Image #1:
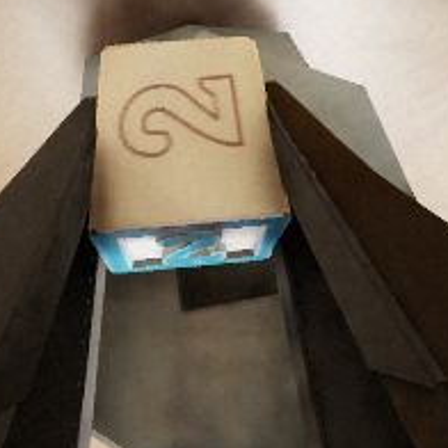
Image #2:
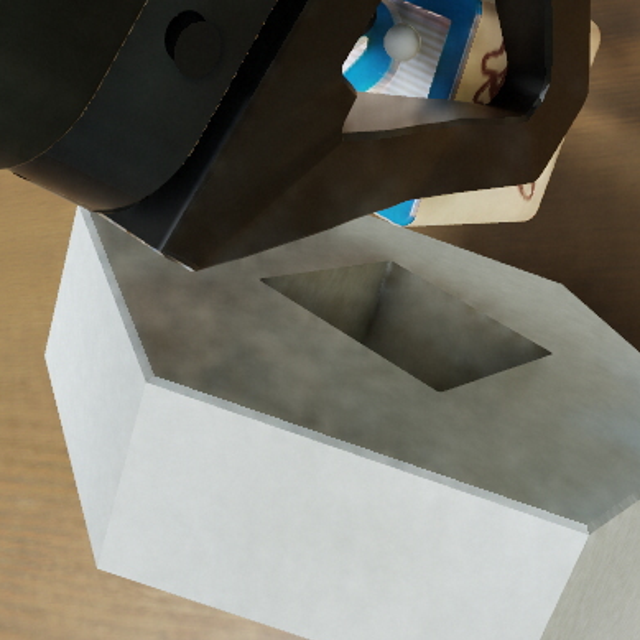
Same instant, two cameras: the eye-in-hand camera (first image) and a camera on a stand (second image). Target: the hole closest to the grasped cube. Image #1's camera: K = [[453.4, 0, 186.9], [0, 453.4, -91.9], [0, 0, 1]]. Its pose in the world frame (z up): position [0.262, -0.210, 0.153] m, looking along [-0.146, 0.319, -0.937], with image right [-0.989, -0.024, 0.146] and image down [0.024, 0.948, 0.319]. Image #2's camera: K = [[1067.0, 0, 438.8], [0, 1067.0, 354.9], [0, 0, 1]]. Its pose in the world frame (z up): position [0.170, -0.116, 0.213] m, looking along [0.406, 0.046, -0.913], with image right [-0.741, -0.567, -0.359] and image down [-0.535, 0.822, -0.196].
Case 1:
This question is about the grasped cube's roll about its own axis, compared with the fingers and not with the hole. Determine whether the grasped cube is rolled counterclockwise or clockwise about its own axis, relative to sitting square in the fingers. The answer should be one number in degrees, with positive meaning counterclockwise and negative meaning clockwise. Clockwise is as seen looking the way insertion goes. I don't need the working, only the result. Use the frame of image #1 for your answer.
0
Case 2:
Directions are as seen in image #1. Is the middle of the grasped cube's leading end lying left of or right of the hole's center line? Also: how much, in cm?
Left, 1.26 cm
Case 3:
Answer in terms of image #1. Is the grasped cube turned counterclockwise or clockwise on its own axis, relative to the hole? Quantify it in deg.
Clockwise, 4 degrees
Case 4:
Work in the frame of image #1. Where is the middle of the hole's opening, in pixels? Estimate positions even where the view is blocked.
(238, 210)
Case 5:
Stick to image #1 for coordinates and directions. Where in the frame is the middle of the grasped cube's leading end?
(185, 178)
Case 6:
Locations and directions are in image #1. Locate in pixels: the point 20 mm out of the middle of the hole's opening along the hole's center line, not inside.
(247, 180)
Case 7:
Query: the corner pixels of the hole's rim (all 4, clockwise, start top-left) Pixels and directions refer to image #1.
(163, 149), (284, 131), (329, 283), (180, 312)
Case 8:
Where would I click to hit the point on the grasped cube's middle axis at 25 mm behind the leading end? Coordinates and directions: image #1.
(184, 130)
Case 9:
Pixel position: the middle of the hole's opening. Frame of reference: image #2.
(412, 317)
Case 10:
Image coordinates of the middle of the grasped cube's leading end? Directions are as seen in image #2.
(395, 186)
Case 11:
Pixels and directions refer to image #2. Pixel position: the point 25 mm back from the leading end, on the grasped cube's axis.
(450, 12)
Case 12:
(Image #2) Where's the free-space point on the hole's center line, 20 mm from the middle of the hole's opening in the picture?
(460, 185)
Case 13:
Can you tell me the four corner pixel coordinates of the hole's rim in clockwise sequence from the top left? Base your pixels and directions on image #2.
(257, 278), (390, 260), (554, 353), (439, 392)
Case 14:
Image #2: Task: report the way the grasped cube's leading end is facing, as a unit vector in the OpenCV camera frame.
[-0.31, 0.87, 0.37]
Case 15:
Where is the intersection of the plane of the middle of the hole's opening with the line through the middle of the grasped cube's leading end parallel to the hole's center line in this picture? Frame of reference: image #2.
(364, 277)
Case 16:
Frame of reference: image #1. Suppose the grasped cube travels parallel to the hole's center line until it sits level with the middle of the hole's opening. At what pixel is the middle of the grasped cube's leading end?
(184, 199)
